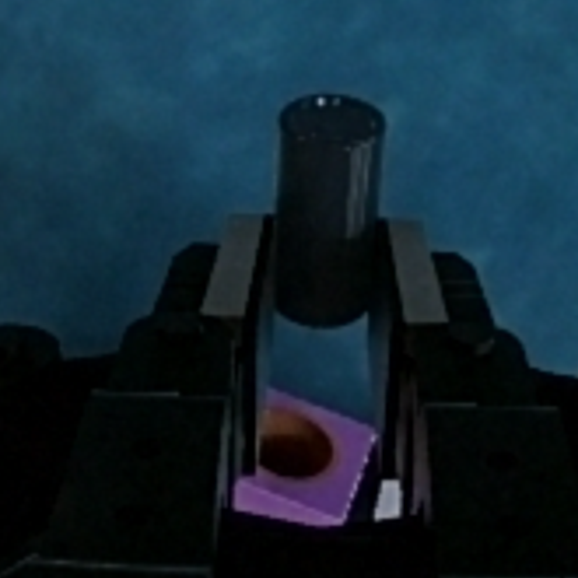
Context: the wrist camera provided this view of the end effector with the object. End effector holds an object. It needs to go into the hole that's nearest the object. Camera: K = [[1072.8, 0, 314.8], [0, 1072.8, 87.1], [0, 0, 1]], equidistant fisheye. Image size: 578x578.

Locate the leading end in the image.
[320, 297]
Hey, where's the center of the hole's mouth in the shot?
[288, 444]
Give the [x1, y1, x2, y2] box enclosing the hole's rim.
[243, 412, 333, 478]
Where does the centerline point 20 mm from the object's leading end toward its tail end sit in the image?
[328, 187]
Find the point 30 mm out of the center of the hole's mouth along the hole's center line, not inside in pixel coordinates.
[332, 314]
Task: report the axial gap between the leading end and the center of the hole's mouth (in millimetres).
34.6 mm
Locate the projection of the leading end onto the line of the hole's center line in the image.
[340, 292]
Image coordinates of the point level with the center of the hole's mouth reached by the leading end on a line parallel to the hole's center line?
[270, 451]
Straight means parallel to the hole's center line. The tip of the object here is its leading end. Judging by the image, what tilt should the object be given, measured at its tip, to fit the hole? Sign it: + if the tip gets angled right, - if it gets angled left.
-11°
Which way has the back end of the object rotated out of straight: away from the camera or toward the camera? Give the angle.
Toward the camera, 3°
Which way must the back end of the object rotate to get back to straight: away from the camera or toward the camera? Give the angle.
Away from the camera, 3°
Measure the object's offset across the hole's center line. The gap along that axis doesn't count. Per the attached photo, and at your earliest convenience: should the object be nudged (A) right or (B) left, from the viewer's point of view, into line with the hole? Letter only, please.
A
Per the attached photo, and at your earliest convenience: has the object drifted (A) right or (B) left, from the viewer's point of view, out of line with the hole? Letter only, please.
B
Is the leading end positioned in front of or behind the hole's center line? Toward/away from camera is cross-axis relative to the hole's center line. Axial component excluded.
in front
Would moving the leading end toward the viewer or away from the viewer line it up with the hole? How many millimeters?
away, 3.0 mm
